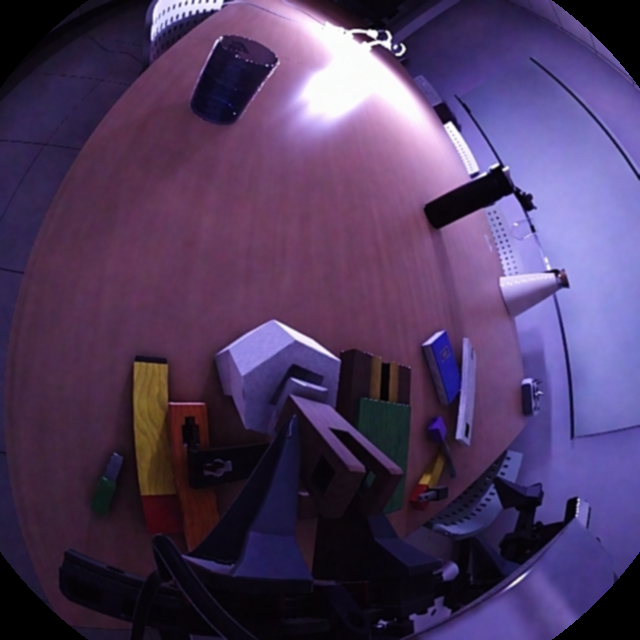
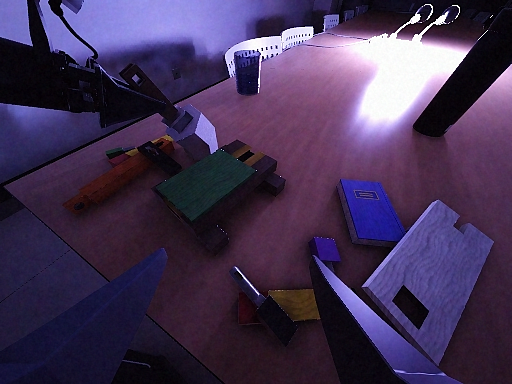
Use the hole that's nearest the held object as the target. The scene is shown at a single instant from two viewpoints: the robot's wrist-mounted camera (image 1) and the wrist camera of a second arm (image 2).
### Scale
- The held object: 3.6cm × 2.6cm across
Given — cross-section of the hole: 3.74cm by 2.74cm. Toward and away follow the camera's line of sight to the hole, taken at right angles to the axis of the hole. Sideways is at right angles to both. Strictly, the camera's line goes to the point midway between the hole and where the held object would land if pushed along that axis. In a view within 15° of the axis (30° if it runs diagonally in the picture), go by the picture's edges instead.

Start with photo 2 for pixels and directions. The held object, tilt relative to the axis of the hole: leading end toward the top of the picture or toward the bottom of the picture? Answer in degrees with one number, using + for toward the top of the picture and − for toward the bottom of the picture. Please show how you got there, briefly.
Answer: Leading end at [175, 118]
50 mm back along its center line: [148, 90]
If it were straight, that would be at [147, 95]
The difference has a component of 3.9 px toward the top of the picture
At about 0.72 px/mm, that's 3.9 / 0.72 = 5.4 mm
Its back end leans asin(5.4 / 50) = 6° that way, so its leading end points toward the bottom of the picture
Final answer: -6

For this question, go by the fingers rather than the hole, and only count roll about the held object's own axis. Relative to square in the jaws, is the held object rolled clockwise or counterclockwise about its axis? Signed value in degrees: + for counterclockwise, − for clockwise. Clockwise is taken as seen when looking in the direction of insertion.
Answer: 5

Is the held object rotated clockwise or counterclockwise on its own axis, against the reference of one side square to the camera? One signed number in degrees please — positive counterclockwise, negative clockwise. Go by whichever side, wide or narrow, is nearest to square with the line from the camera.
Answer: 8

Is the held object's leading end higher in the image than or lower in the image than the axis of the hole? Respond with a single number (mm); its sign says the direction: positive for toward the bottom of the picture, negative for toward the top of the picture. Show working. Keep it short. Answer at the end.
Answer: Leading end at [175, 118], hole at [182, 122]
Gap along the axis ≈ 12.3 mm
Pushed straight in, it lands at [180, 123]
Its miss has a component of 2.2 px toward the bottom of the picture
Scale that way ≈ 0.59 px/mm
Offset = 2.2 / 0.59 = 3.7 mm
Final answer: 3.7

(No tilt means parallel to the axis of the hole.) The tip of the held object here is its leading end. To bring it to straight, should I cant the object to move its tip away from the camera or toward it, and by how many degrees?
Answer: Tip away from the camera, 11°

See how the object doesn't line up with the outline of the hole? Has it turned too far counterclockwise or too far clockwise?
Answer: counterclockwise

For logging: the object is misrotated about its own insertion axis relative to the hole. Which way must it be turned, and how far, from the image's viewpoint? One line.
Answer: clockwise 5 degrees
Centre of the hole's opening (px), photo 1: [294, 395]
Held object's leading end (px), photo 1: [296, 410]
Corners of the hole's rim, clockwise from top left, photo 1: [291, 362], [325, 376], [296, 423], [262, 414]
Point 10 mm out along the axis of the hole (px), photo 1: [301, 403]
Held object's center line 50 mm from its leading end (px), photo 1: [331, 454]
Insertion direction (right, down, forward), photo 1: [-0.47, -0.28, 0.84]
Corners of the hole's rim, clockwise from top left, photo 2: [185, 110], [194, 117], [179, 134], [171, 127]
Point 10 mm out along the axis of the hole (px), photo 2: [178, 118]
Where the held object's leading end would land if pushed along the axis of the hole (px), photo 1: [288, 399]

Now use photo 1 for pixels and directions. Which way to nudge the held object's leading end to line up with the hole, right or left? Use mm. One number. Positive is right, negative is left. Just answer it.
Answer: 4.3

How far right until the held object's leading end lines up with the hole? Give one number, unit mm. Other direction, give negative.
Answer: 4.3
